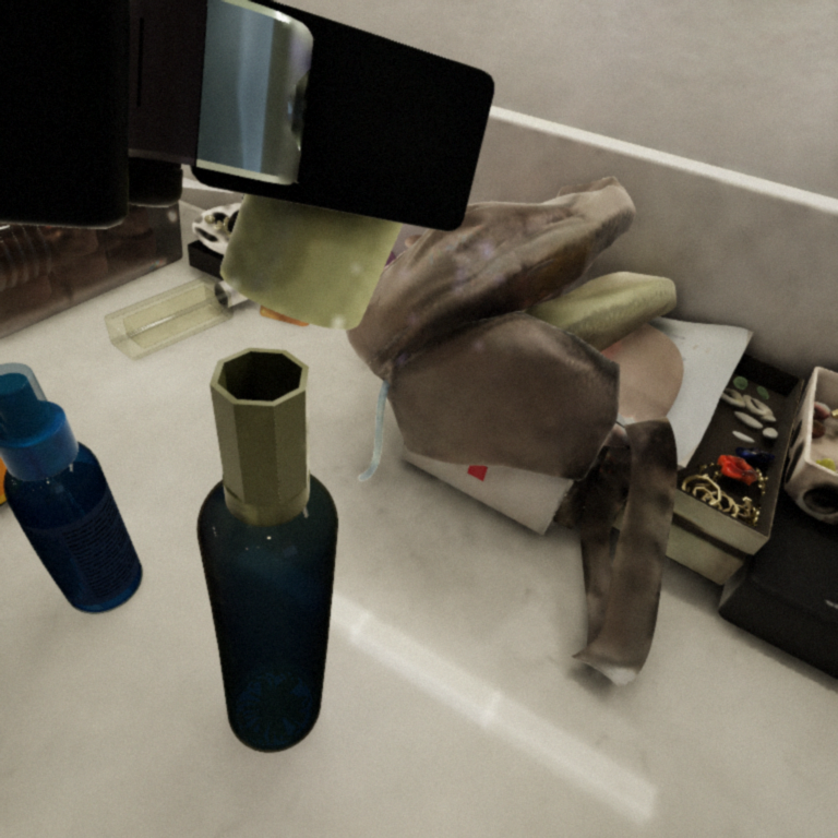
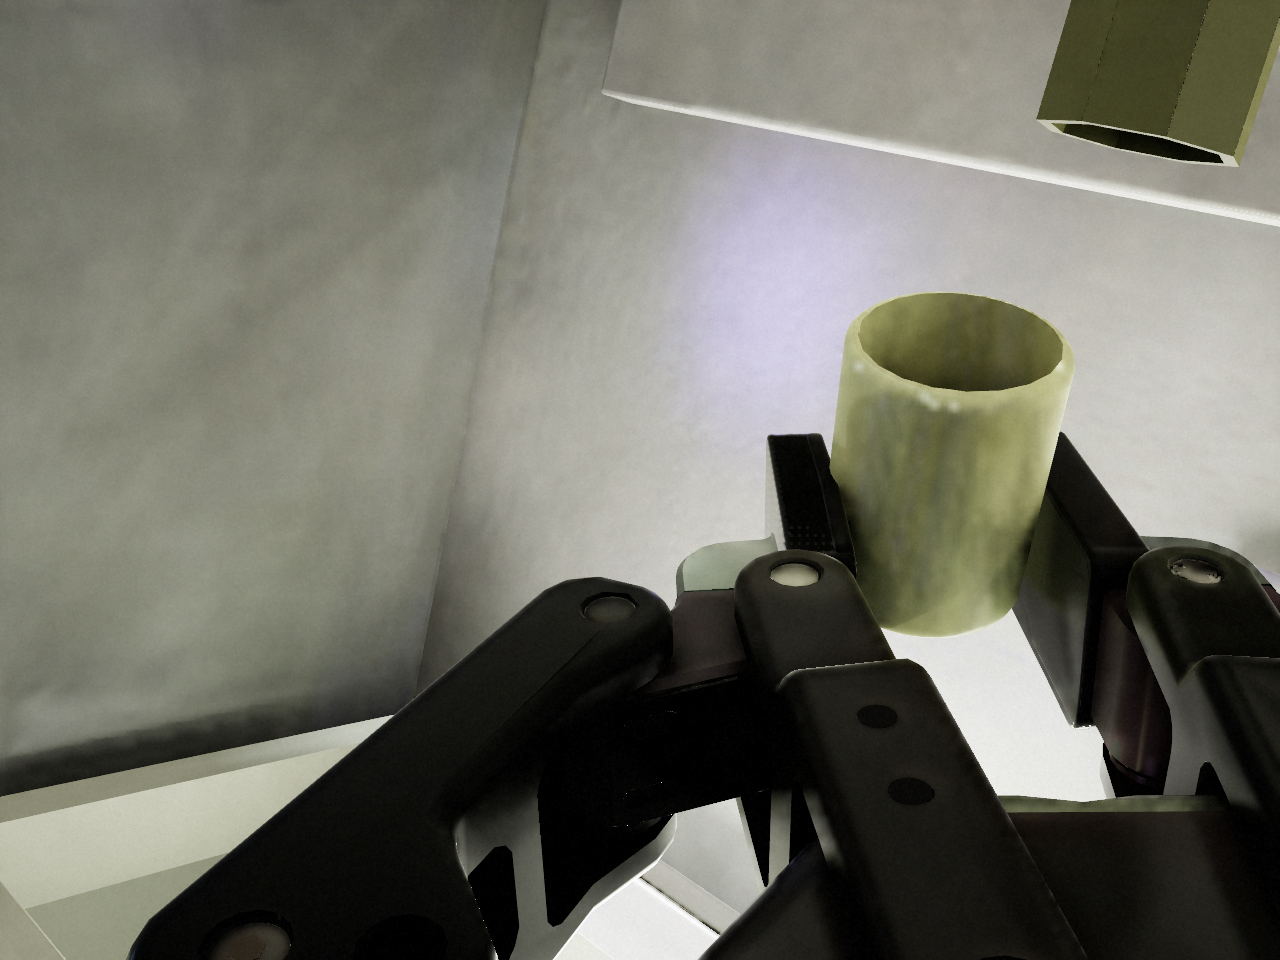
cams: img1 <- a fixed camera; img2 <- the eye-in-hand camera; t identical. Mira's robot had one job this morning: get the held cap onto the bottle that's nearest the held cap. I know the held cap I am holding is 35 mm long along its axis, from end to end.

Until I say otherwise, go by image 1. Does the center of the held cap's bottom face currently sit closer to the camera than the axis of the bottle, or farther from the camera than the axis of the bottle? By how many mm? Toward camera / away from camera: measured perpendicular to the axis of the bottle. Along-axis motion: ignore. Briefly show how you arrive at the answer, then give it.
Image 1: leading end at [290, 301], bottle at [260, 375]
Image 2: leading end at [959, 338], bottle at [1136, 143]
Let g be the gap along the axis, d the offset away from image 1's camera, and s the offset to the right in image 1
s ≈ 6.3 mm
In image 1 it looks 12.6 mm out along the axis: 0.79 g + 0.61 d - 0.02 s = 12.6
In image 2 it looks -11.6 mm across the axis (right is positive): 0.9 d - 0.44 s = -11.6
Solving: g = 23.7 mm, d = -9.8 mm
Answer: 9.8 mm closer
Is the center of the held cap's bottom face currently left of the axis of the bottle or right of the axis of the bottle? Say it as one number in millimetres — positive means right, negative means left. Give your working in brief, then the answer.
Leading end at [290, 301], bottle at [260, 375]
Gap along the axis ≈ 23.7 mm
Pushed straight on, it lands at [293, 404]
Its miss has a component of 31.1 px right
Scale that way ≈ 4.98 px/mm
Offset = 31.1 / 4.98 = 6.2 mm
Answer: 6.2
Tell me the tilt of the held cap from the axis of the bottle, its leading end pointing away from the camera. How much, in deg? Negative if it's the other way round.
-17
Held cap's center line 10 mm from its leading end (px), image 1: [309, 247]
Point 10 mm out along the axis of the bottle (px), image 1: [257, 335]
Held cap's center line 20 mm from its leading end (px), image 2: [938, 485]
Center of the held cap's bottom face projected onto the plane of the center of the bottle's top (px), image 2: [1023, 120]
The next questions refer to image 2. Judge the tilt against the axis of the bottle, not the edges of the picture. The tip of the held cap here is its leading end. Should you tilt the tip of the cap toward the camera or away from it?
away
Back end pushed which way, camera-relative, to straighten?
Toward the camera.
